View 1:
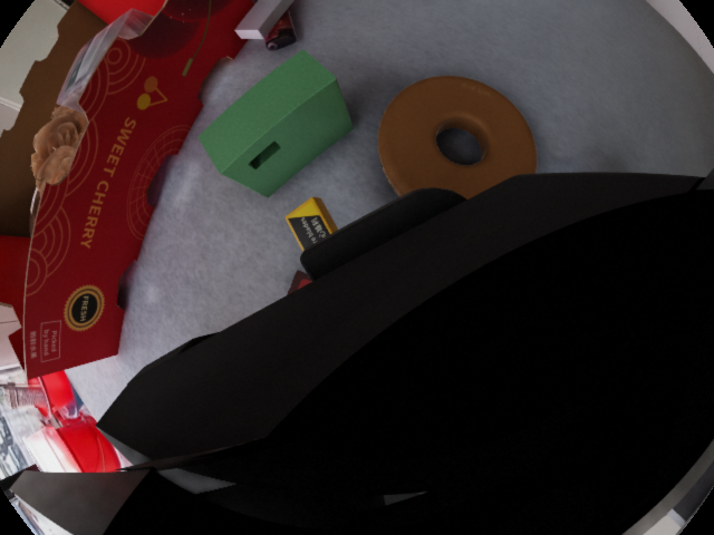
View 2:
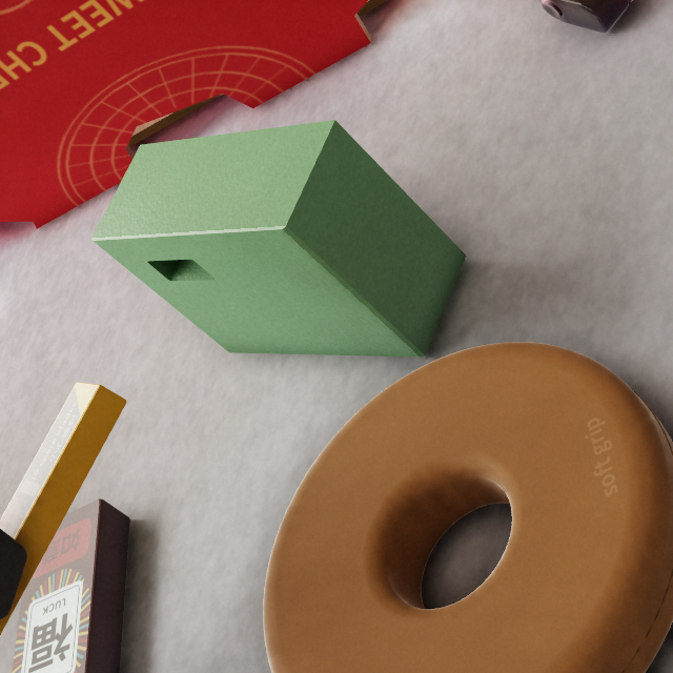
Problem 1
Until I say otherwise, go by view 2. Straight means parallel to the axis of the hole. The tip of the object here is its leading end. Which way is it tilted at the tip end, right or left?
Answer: right
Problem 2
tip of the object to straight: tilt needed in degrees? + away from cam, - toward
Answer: +9.0°
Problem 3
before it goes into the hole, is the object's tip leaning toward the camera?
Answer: yes
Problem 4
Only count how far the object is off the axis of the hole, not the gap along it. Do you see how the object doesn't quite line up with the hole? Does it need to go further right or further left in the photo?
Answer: It needs to go further right.
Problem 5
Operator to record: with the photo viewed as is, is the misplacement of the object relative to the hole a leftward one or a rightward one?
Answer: Leftward
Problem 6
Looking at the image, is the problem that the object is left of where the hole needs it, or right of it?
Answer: It's left of it.
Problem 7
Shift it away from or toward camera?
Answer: Away
